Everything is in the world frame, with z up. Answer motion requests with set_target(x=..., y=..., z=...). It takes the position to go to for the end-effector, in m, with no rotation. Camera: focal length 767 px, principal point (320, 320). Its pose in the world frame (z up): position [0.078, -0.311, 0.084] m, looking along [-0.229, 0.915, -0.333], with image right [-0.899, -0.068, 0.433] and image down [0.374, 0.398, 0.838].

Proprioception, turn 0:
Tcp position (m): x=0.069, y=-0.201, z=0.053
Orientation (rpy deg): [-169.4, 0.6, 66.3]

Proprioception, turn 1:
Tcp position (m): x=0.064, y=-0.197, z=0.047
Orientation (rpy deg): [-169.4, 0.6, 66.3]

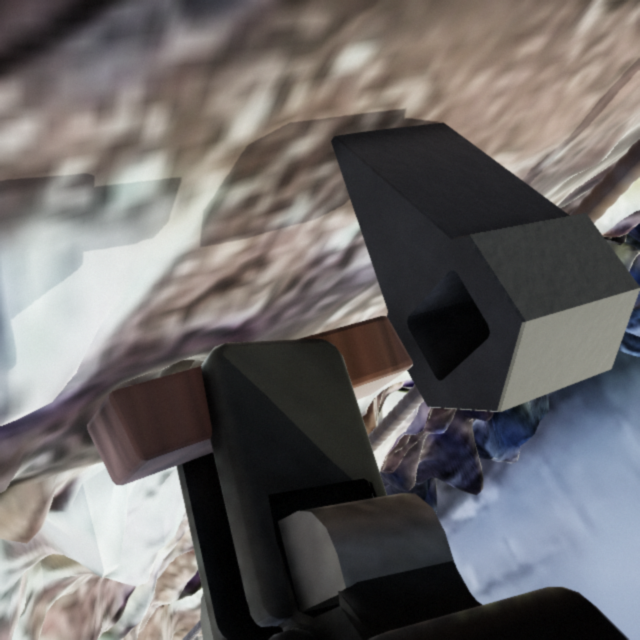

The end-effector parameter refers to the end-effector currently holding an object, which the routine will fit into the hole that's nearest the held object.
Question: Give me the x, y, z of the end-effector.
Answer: x=0.064, y=-0.197, z=0.047
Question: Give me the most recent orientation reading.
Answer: [-169.4, 0.6, 66.3]
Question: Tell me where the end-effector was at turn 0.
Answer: x=0.069, y=-0.201, z=0.053
